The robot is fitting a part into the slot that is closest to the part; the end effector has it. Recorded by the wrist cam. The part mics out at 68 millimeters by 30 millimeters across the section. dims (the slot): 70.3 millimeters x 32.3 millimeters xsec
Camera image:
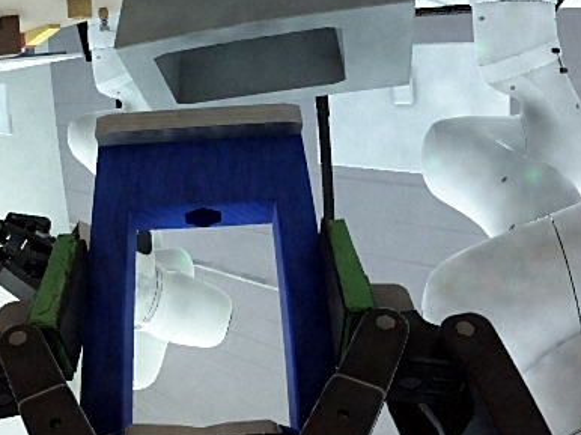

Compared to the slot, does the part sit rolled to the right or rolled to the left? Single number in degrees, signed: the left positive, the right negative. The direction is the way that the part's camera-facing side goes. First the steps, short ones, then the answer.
Across its leading end, its midline runs from (104, 140) to (295, 129)
Matched to the slot, that would run from (111, 152) to (295, 116)
So it's rolled about 13° to the right
Answer: -13
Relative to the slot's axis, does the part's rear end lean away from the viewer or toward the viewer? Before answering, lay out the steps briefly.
If it were straight, the part would be seen about 56° from end-on
It's seen about 53° from end-on
Its rear end leans 56 - 53 = 3° toward the viewer, so its leading end points away from the viewer
Answer: Toward
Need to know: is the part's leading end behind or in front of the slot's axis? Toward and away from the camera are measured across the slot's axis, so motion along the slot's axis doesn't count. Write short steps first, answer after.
Leading end at (199, 134), slot at (253, 68)
Gap along the axis ≈ 29.6 mm
Pushed straight in, it lands at (201, 70)
Its miss has a component of 2.3 px away from the viewer
Scale that way ≈ 1.71 px/mm
Offset = 2.3 / 1.71 = 1.3 mm
Answer: Behind
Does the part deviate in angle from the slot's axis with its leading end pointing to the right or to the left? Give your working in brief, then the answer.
Leading end at (199, 134)
50 mm back along its center line: (205, 268)
If it were straight, that would be at (194, 272)
The difference has a component of 10.9 px to the right
At about 3.31 px/mm, that's 10.9 / 3.31 = 3.3 mm
Its rear end leans asin(3.3 / 50) = 4° that way, so its leading end points to the left
Answer: Left
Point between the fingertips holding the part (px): (204, 239)
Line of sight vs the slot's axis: 49°
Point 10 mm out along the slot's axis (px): (254, 88)
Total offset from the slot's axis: 19.7 mm
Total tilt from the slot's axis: 5°
